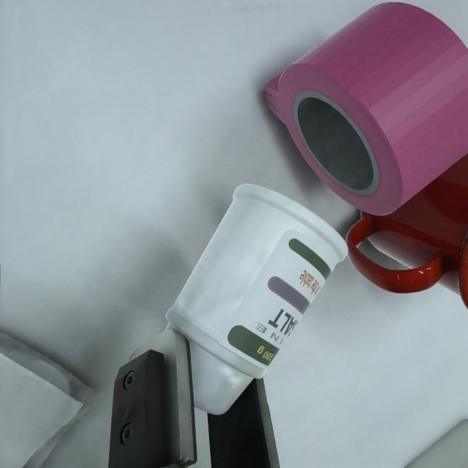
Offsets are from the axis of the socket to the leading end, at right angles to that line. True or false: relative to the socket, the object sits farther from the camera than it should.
False

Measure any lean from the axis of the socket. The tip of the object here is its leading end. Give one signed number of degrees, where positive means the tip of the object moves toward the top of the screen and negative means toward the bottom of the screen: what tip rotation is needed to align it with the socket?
-18.8

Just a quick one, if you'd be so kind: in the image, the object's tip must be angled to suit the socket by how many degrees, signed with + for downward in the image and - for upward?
+18.8°

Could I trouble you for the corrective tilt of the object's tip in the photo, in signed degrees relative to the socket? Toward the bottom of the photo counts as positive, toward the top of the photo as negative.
+18.8°

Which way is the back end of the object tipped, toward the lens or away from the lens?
Toward the lens

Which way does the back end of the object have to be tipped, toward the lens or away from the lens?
Away from the lens

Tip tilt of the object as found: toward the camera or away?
As found, the tip is tilted 2.7° away from the camera.

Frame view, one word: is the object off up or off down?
down

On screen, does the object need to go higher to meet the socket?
Yes
